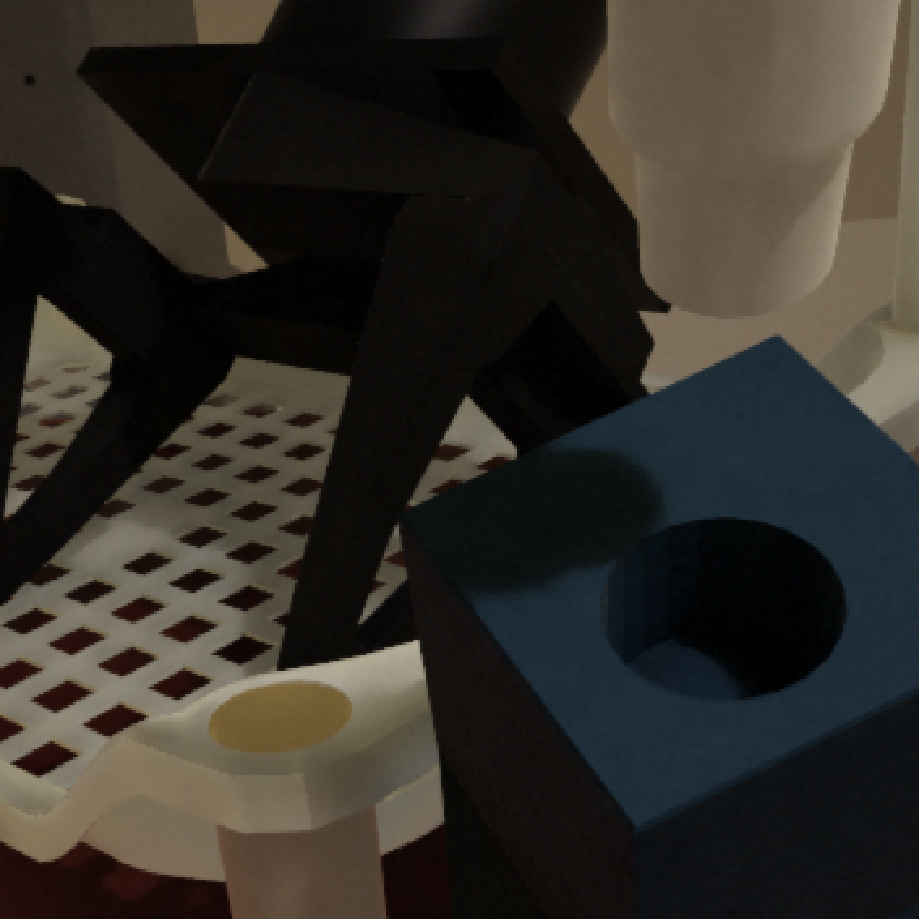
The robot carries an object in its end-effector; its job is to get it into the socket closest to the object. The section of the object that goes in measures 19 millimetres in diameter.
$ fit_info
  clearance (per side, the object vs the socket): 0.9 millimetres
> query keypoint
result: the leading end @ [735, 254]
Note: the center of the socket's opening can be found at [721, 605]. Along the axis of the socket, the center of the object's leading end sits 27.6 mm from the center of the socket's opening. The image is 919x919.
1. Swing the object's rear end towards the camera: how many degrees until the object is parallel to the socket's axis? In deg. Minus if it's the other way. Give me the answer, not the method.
-1

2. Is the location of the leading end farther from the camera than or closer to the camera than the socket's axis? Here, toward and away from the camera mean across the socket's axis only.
farther
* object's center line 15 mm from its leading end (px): [745, 85]
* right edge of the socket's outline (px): [847, 608]
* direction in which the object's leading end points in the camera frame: [0.20, 0.56, 0.80]
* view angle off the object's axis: 50 degrees
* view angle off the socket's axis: 40 degrees
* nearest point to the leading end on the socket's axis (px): [734, 367]
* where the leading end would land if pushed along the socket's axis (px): [722, 496]
